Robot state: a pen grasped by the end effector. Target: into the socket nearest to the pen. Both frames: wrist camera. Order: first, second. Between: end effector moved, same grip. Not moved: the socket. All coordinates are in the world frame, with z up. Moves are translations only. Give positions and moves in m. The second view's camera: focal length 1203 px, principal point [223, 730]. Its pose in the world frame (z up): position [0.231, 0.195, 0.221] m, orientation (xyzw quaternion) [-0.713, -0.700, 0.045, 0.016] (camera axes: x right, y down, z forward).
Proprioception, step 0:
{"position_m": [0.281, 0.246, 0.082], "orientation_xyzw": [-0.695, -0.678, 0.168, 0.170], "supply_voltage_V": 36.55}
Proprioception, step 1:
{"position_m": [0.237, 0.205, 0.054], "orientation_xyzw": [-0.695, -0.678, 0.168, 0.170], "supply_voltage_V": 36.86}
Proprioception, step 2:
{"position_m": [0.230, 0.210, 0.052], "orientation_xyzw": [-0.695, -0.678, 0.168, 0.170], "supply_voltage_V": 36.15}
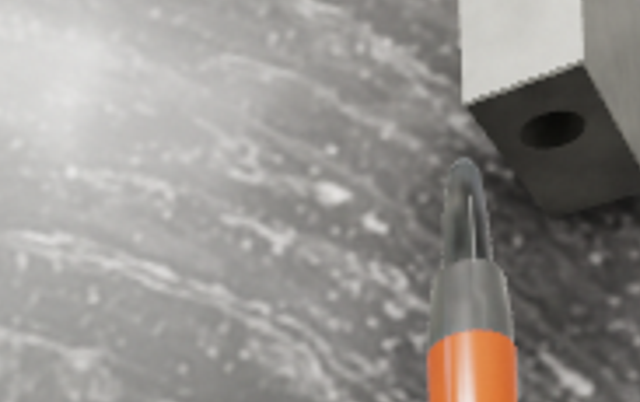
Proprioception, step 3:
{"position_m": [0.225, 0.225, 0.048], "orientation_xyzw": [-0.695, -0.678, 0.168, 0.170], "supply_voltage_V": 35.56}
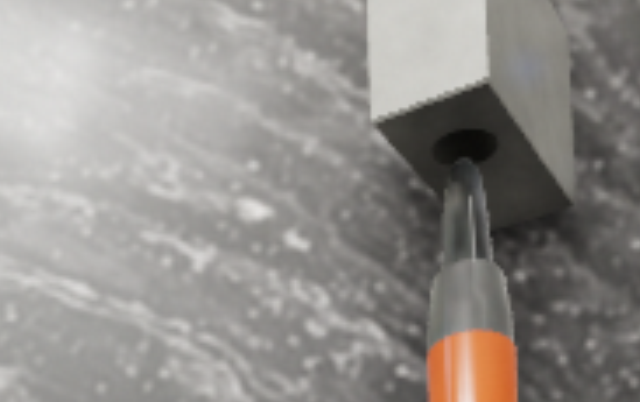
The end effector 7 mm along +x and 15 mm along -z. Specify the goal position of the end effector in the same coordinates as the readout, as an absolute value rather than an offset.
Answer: [0.232, 0.225, 0.033]
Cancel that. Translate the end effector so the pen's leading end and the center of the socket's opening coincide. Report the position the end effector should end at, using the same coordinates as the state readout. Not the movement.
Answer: [0.223, 0.225, 0.049]
